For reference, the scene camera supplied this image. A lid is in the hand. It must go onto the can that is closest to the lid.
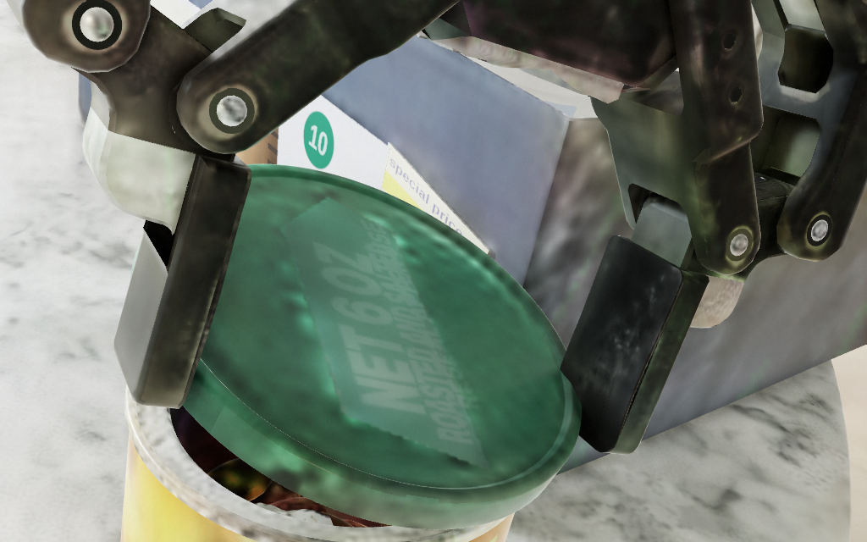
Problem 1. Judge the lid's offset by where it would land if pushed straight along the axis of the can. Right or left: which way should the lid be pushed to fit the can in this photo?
It should be pushed to the left.
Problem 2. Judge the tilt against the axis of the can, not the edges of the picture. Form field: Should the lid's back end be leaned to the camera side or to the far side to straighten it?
The back end should be leaned 3.9° to the far side.
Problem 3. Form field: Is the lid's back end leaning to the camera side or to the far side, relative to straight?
The back end leans 3.9° to the camera side.
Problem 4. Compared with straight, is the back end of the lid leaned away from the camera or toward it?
Toward the camera
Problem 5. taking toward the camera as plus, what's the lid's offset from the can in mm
+11.2 mm
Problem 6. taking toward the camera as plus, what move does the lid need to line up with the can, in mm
-11.2 mm
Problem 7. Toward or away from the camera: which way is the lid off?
Toward the camera
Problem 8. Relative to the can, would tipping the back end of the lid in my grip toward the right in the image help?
No
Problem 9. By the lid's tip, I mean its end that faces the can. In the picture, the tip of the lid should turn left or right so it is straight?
right
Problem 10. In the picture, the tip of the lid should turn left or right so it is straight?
right
